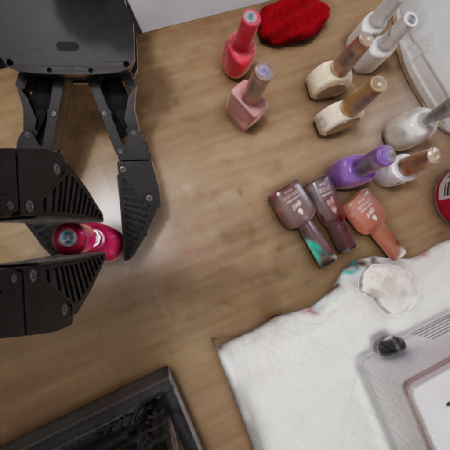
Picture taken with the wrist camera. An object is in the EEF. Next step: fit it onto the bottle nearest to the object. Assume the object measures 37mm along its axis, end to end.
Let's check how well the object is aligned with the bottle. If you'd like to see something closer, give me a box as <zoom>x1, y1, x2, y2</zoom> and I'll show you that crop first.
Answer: <zoom>40, 190, 140, 290</zoom>
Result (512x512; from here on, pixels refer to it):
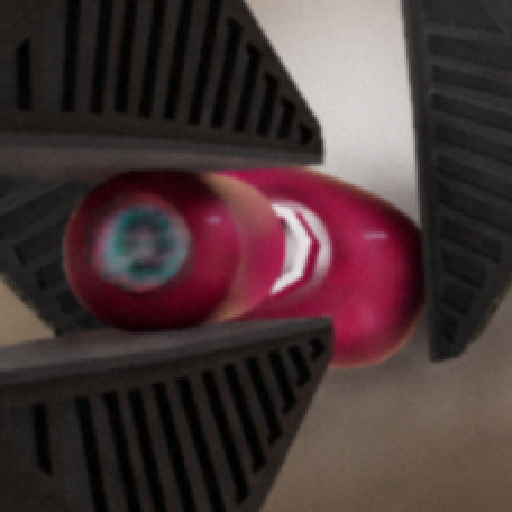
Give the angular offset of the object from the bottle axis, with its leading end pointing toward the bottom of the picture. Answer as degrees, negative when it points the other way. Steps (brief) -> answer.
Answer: Leading end at (208, 248)
30 mm back along its center line: (158, 250)
If it were straight, that would be at (146, 228)
The difference has a component of 22.0 px toward the bottom of the picture
At about 9.48 px/mm, that's 22.0 / 9.48 = 2.3 mm
Its tail end leans asin(2.3 / 30) = 4° that way, so its leading end points toward the top of the picture
Final answer: -4
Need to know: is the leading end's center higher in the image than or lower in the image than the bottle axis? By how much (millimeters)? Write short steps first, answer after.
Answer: Leading end at (208, 248), bottle at (259, 247)
Gap along the axis ≈ 33.3 mm
Pushed straight on, it lands at (261, 264)
Its miss has a component of 16.4 px toward the bottom of the picture
Scale that way ≈ 7.2 px/mm
Offset = 16.4 / 7.2 = 2.3 mm
Final answer: Lower, 2.3 mm
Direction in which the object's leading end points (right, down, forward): [-0.21, 0.03, 0.98]
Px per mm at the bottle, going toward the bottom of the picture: 7.2
